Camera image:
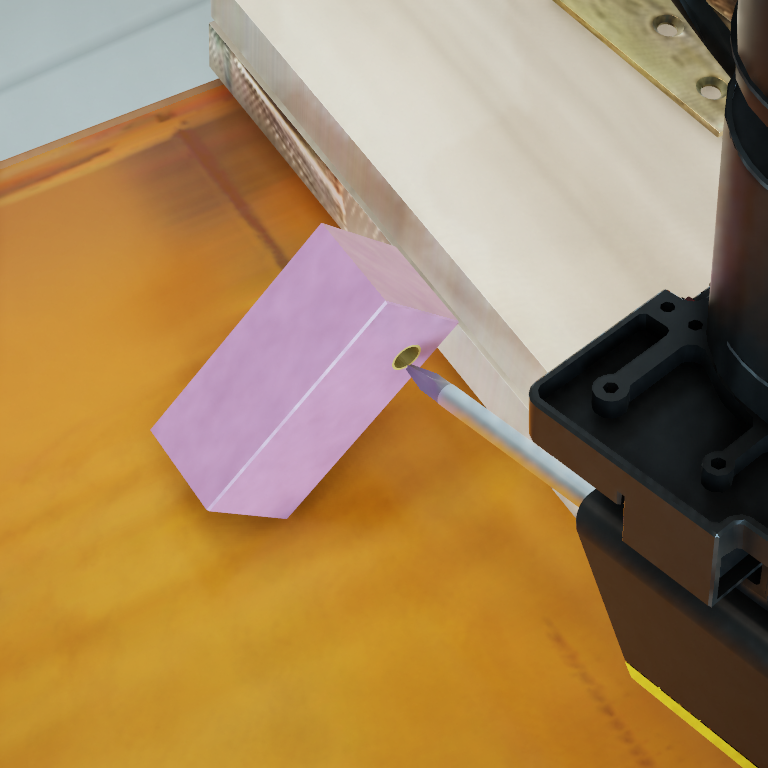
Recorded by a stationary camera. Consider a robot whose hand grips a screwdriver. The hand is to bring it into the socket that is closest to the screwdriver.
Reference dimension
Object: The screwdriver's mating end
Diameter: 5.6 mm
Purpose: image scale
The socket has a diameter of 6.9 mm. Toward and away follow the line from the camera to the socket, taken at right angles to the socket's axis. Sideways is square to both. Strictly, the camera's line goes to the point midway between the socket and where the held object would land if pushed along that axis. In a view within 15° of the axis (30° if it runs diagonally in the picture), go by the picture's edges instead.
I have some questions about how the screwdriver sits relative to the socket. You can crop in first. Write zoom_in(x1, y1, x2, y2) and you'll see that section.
zoom_in(380, 330, 520, 470)
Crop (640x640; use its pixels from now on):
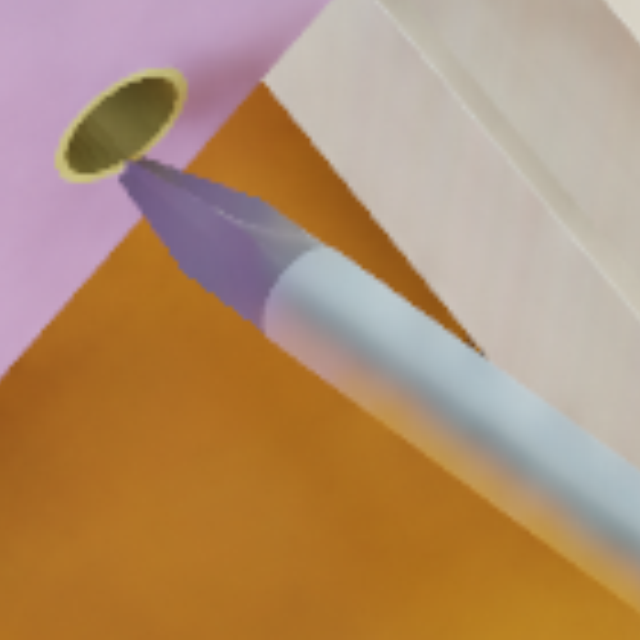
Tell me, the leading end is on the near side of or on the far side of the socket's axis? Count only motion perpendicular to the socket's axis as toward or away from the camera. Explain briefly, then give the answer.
Leading end at (130, 168), socket at (121, 125)
Gap along the axis ≈ 3.6 mm
Pushed straight in, it lands at (90, 119)
Its miss has a component of 23.9 px to the near side
Scale that way ≈ 9.23 px/mm
Offset = 23.9 / 9.23 = 2.6 mm
Answer: near side
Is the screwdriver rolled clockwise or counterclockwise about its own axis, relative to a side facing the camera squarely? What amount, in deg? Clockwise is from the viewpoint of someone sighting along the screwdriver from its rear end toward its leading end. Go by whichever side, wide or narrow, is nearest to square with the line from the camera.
27 degrees counterclockwise
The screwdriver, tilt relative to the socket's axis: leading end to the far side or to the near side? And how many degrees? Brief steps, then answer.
If it were straight, the screwdriver would be seen about 62° from end-on
It's seen about 56° from end-on
Its rear end leans 62 - 56 = 6° to the near side, so its leading end points to the far side
Answer: 6 degrees to the far side
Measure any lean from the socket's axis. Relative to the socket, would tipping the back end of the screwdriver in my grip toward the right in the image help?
No
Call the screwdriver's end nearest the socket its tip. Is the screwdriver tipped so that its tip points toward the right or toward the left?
Its tip points toward the left.
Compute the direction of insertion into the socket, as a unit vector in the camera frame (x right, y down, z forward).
[-0.55, -0.69, 0.47]
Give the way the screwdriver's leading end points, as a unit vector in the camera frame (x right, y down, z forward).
[-0.66, -0.50, 0.56]
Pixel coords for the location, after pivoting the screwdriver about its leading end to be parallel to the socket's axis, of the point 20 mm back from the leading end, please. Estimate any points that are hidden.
(352, 442)
